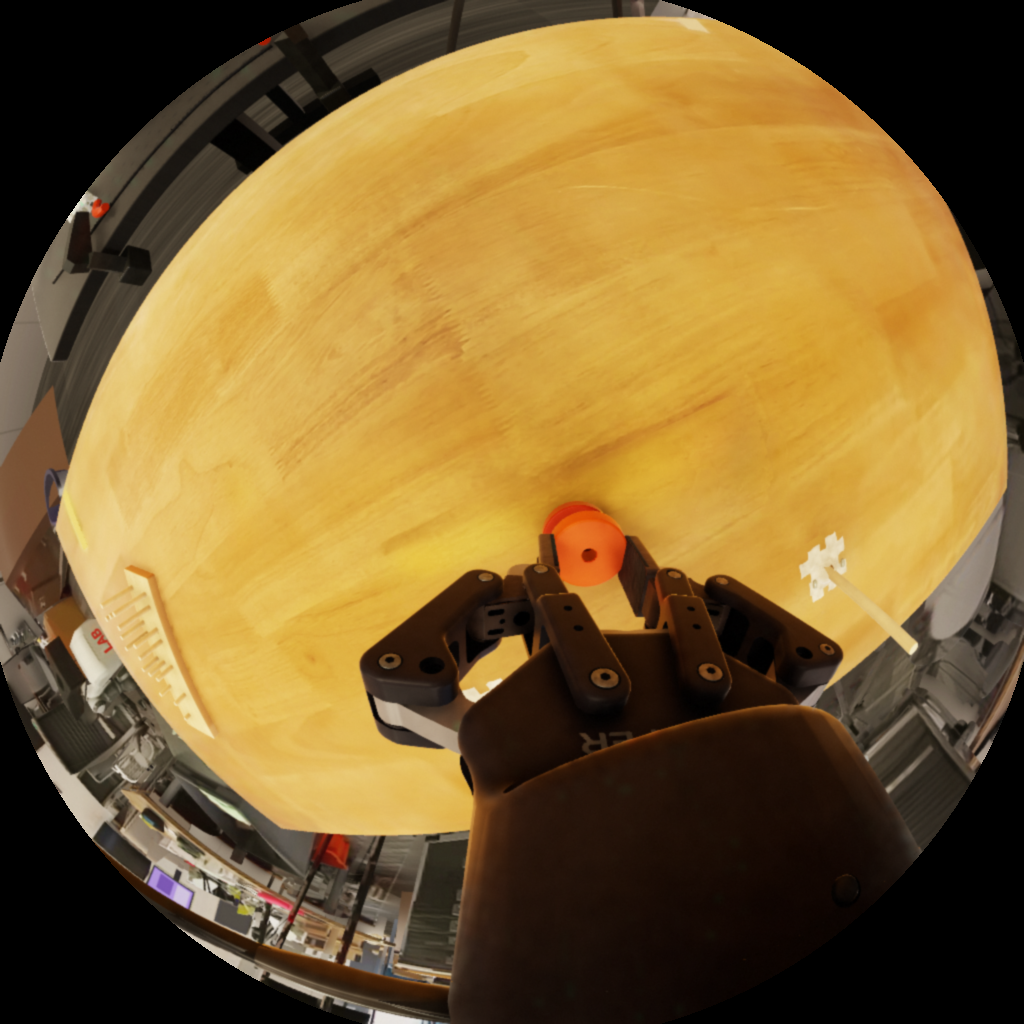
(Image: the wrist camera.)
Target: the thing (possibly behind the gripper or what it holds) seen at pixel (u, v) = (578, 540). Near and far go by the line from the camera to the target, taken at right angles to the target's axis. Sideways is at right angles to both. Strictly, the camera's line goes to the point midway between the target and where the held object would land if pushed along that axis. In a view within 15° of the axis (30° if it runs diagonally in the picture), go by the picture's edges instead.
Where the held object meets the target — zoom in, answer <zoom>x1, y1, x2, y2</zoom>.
<zoom>530, 470, 670, 610</zoom>
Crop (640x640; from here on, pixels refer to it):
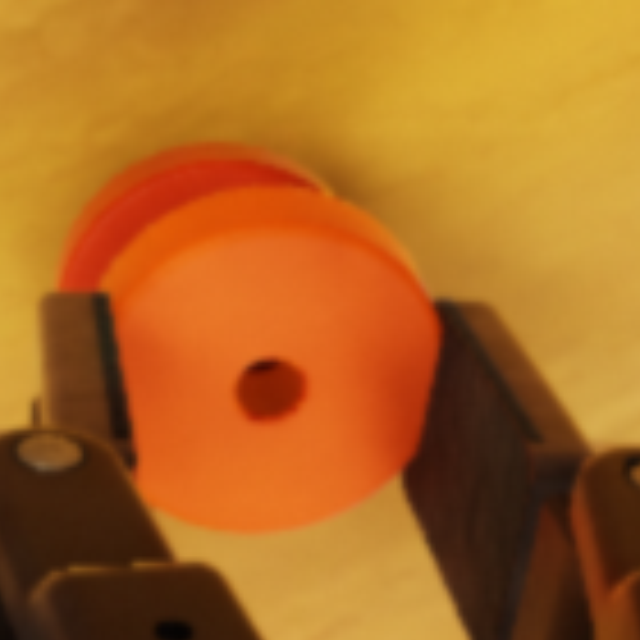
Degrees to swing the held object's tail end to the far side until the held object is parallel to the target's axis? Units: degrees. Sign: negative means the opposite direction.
-8
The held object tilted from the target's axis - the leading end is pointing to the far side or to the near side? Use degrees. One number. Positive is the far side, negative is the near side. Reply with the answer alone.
-8
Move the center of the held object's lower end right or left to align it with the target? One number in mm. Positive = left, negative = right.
2.9
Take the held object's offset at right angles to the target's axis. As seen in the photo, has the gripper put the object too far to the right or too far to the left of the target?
It has put it too far to the right.
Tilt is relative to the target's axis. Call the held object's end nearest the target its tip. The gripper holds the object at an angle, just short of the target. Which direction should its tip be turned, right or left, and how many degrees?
Left, 4 degrees
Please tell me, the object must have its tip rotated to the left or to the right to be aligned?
To the left.
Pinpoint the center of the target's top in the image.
(220, 321)
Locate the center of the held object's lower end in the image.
(257, 341)
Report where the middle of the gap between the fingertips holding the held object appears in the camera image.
(258, 378)
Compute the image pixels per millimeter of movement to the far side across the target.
8.4
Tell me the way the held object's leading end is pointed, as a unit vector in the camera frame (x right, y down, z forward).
[0.05, -0.42, 0.91]
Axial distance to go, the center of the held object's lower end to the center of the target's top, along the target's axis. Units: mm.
10.4 mm
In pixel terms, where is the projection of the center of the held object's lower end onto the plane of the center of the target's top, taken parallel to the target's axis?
(243, 307)
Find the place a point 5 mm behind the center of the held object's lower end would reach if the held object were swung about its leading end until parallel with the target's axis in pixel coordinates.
(264, 359)
